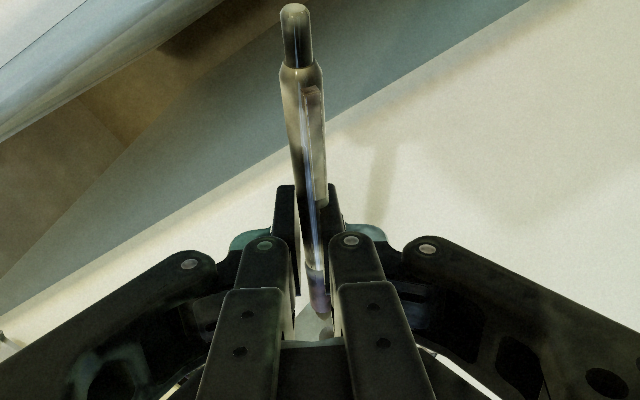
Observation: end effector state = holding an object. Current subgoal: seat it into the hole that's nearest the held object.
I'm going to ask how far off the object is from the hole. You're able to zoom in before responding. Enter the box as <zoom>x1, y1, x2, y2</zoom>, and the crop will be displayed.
<zoom>280, 260, 380, 360</zoom>
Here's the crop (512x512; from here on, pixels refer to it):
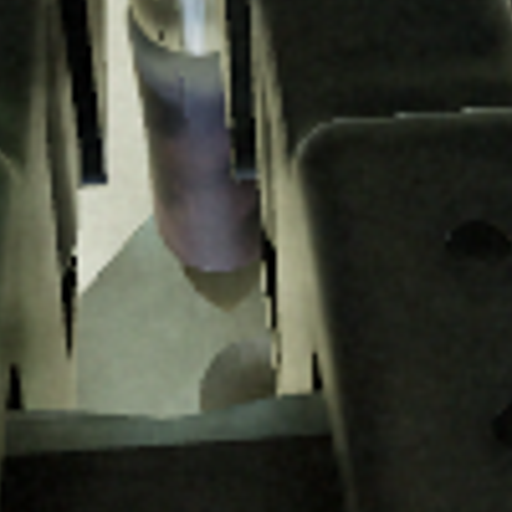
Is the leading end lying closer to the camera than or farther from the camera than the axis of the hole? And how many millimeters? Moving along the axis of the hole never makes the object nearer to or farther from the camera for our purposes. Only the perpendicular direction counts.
Farther, 1.7 mm
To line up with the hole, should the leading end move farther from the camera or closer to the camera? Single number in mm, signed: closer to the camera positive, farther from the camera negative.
1.7
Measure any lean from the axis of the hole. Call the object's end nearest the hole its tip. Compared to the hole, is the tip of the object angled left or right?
Left.
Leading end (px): (226, 298)
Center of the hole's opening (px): (259, 394)
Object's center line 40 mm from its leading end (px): (206, 61)
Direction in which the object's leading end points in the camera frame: [0.05, 0.67, 0.74]
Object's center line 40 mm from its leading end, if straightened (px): (165, 68)
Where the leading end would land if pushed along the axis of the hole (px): (248, 380)
